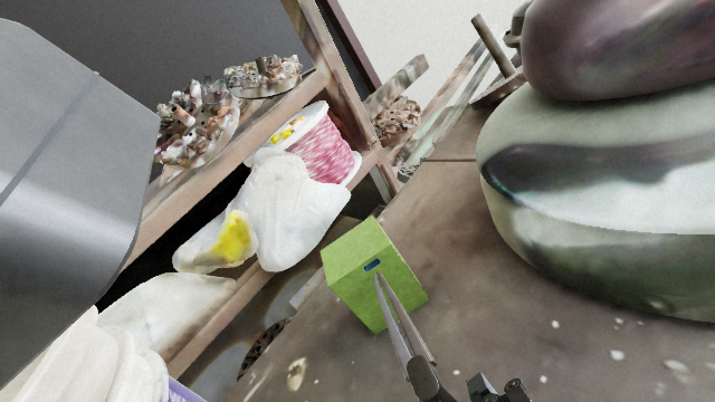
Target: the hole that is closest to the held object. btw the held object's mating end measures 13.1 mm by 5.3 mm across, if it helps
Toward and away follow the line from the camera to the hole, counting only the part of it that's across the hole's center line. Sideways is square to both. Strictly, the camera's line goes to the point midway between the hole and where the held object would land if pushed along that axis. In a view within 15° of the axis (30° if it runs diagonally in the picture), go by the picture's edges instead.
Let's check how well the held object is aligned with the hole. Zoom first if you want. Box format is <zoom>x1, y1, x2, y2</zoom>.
<zoom>300, 230, 420, 350</zoom>
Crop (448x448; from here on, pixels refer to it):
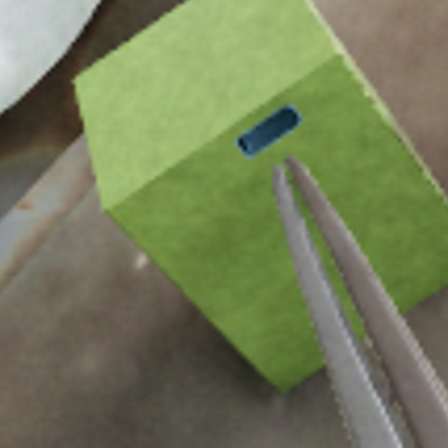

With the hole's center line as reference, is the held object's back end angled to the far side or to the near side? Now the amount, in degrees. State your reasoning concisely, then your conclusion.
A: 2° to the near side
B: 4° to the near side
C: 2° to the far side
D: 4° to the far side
Leading end at [283, 164]
50 mm back along its center line: [373, 357]
If it were straight, that would be at [367, 343]
The difference has a component of 15.6 px to the far side
At about 4.0 px/mm, that's 15.6 / 4.0 = 3.9 mm
Its back end leans asin(3.9 / 50) = 4° that way, so its leading end points to the near side
So: D

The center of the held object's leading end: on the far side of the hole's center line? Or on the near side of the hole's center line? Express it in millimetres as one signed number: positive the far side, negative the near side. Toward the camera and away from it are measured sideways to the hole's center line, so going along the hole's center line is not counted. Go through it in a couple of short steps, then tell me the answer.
Leading end at [283, 164], hole at [269, 131]
Gap along the axis ≈ 9.2 mm
Pushed straight in, it lands at [270, 138]
Its miss has a component of 7.5 px to the far side
Scale that way ≈ 3.62 px/mm
Offset = 7.5 / 3.62 = 2.1 mm
So: 2.1

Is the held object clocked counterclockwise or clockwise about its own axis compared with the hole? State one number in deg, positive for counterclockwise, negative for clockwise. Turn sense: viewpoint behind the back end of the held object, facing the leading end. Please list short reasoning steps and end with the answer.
Across its leading end, its midline runs from [271, 172] to [295, 156]
Matched to the hole, that would run from [270, 172] to [295, 156]
So it's rolled about 2° counterclockwise
So: 2
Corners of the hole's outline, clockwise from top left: [235, 140], [288, 103], [302, 121], [249, 157]
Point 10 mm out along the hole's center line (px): [282, 159]
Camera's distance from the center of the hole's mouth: 25.0 cm
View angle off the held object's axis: 46°
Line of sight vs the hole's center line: 40°
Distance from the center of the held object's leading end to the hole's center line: 2.1 mm
